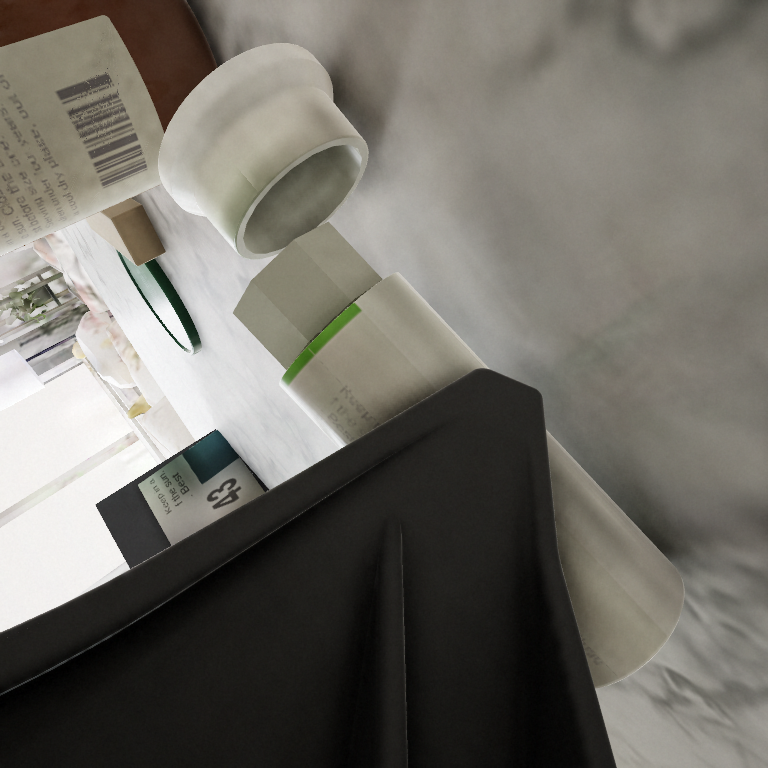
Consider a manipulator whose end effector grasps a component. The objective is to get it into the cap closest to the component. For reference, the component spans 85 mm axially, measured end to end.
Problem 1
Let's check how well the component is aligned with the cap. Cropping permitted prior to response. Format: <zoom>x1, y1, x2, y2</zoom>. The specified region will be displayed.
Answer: <zoom>80, 140, 480, 540</zoom>
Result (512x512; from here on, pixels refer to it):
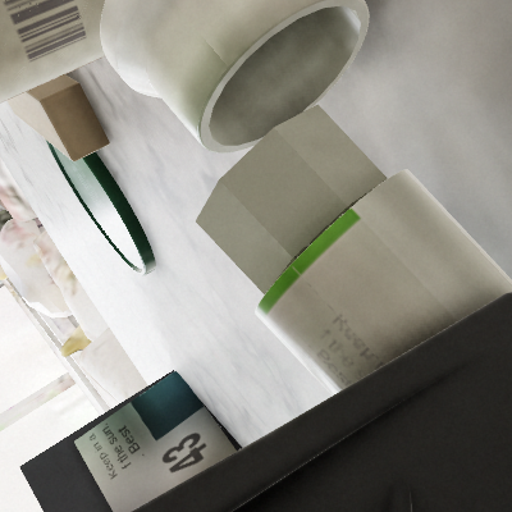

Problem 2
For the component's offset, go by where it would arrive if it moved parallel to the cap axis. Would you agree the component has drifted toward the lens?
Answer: No

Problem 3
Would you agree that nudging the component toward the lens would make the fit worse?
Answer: No

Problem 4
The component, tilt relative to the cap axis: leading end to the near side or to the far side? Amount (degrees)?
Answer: Near side, 4.8 degrees

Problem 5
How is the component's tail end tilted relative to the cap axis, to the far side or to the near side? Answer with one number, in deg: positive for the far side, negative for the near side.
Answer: 4.8

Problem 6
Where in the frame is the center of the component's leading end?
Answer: (262, 168)

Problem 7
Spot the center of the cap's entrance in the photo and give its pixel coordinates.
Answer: (287, 80)

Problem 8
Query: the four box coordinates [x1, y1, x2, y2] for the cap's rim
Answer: [210, 5, 360, 144]

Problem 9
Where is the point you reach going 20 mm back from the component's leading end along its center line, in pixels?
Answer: (362, 274)

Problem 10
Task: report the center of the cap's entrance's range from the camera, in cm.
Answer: 10.5 cm

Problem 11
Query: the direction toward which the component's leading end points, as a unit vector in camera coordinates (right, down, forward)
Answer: [-0.68, -0.73, -0.01]

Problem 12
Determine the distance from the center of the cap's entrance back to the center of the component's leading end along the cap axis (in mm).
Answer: 6.4 mm

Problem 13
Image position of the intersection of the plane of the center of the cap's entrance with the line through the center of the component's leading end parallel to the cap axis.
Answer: (233, 133)

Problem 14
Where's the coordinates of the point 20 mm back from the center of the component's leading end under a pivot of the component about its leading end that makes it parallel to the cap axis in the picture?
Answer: (354, 280)
